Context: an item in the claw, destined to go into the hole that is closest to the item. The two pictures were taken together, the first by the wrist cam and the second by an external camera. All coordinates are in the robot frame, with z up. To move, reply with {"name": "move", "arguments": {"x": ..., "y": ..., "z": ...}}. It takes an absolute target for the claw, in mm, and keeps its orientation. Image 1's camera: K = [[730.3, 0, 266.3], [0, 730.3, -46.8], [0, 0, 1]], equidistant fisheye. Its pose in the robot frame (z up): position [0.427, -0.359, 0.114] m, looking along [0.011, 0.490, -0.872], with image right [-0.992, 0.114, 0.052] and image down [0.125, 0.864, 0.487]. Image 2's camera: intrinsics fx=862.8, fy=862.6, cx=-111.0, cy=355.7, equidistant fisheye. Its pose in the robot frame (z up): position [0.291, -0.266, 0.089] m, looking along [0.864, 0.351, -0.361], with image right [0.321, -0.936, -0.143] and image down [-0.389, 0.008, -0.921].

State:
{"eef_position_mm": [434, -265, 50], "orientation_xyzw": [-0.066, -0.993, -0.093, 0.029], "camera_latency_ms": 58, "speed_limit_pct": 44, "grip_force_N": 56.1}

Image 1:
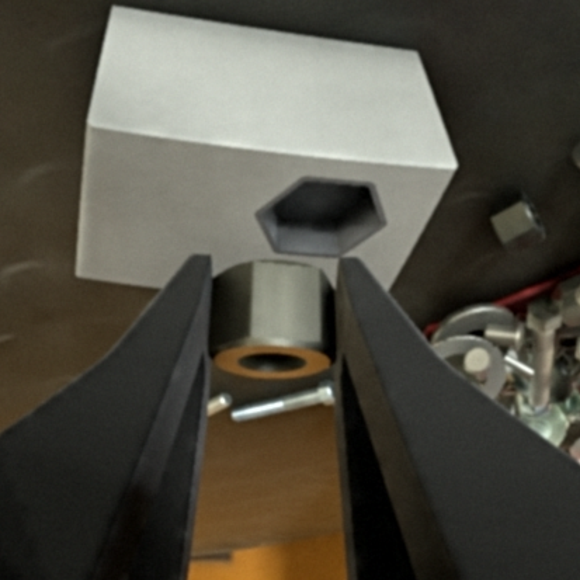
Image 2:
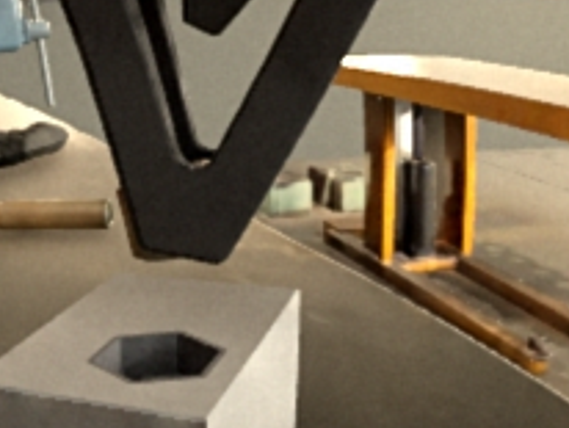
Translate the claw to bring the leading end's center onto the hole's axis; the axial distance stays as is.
{"name": "move", "arguments": {"x": 425, "y": -259, "z": 50}}
